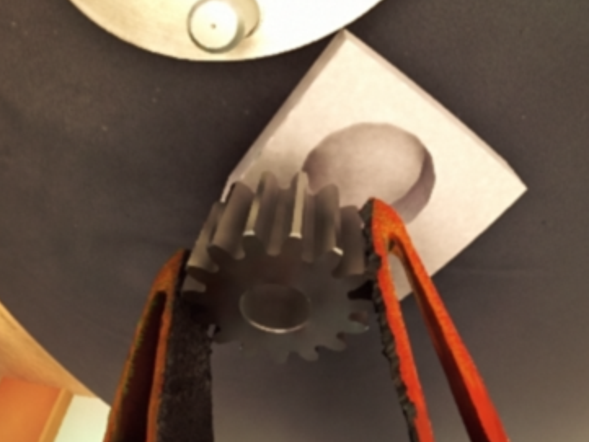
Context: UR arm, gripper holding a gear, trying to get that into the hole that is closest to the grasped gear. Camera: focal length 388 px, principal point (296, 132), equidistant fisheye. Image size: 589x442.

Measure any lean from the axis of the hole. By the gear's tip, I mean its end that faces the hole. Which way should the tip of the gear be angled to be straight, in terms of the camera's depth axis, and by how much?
Toward the camera, 4°
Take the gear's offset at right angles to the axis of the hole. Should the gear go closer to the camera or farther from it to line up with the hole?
Closer
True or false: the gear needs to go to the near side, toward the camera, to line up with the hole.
True
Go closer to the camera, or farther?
Closer.
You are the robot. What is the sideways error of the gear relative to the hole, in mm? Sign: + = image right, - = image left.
-24 mm
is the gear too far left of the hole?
yes
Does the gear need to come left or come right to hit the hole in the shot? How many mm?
Right, 24 mm
